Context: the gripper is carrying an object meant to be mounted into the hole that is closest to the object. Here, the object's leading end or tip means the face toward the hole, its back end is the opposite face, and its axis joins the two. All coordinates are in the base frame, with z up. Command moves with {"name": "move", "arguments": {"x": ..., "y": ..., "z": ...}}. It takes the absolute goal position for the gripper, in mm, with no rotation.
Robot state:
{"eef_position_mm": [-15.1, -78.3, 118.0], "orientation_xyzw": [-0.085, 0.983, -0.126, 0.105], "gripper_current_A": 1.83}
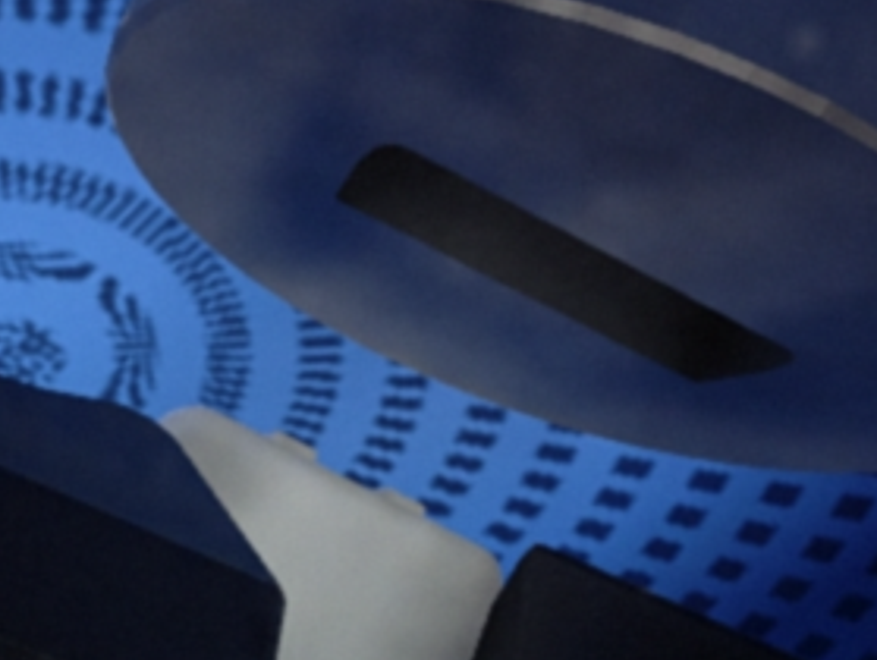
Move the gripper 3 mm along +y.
{"name": "move", "arguments": {"x": -15.1, "y": -75.3, "z": 118.0}}
